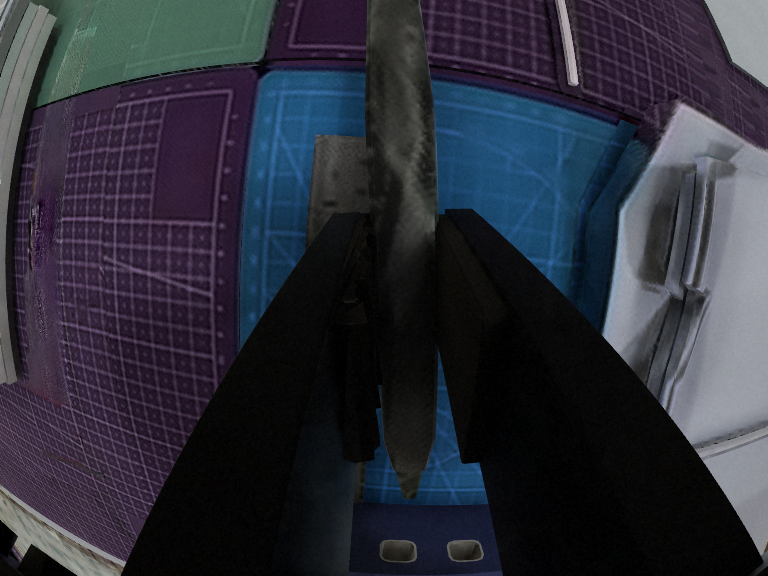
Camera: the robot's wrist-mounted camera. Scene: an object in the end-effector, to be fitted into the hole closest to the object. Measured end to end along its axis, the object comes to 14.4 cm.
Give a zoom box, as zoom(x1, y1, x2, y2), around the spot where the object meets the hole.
zoom(300, 356, 520, 576)
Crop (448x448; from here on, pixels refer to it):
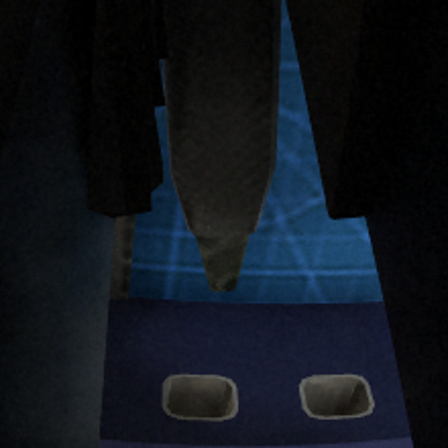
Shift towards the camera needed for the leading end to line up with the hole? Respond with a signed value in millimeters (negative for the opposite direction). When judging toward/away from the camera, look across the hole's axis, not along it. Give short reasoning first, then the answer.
Leading end at (222, 290), hole at (200, 397)
Gap along the axis ≈ 31.7 mm
Pushed straight in, it lands at (200, 404)
Its miss has a component of 7.6 px closer to the camera
Scale that way ≈ 3.97 px/mm
Offset = 7.6 / 3.97 = 1.9 mm
Final answer: -1.9
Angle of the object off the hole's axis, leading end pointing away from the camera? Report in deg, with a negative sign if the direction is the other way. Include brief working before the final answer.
If it were straight, the object would be seen about 47° from end-on
It's seen about 38° from end-on
Its rear end leans 47 - 38 = 9° closer to the camera, so its leading end points farther from the camera
Final answer: 9
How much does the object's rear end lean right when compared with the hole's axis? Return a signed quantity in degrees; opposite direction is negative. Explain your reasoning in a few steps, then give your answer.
Leading end at (222, 290)
30 mm back along its center line: (221, 152)
If it were straight, that would be at (249, 135)
The difference has a component of 24.7 px left
At about 7.4 px/mm, that's 24.7 / 7.4 = 3.3 mm
Its rear end leans asin(3.3 / 30) = 6° that way, so its leading end points right
Final answer: -6
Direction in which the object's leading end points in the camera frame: [0.05, 0.96, 0.29]
